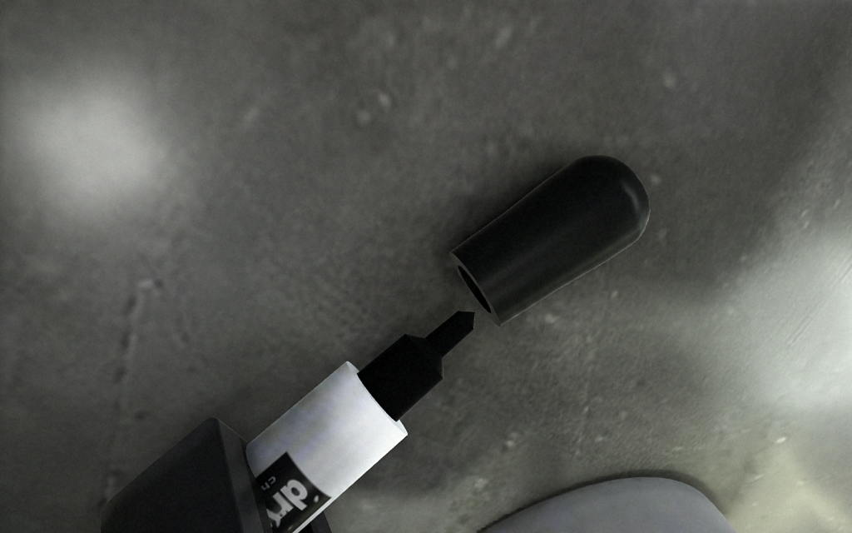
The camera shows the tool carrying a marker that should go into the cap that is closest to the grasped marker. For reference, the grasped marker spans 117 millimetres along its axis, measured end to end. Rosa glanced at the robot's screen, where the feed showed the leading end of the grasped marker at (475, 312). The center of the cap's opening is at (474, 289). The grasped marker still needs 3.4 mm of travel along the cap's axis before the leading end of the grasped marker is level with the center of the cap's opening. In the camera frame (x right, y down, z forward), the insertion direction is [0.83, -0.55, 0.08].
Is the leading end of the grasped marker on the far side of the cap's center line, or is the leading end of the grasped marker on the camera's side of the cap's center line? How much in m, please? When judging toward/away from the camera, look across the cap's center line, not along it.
camera's side, 0.010 m
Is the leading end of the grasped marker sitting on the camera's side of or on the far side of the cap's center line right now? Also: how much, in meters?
camera's side, 0.010 m
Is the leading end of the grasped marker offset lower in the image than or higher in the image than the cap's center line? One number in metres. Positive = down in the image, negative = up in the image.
0.003
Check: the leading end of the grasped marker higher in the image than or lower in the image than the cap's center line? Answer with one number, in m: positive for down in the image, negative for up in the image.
0.003
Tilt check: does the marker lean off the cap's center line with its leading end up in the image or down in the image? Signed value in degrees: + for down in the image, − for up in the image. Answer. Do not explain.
-7
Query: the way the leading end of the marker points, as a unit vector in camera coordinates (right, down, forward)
[0.76, -0.64, 0.12]
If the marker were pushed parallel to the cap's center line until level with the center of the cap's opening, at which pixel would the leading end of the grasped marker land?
(491, 300)
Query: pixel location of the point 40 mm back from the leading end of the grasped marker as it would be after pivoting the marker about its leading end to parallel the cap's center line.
(268, 453)
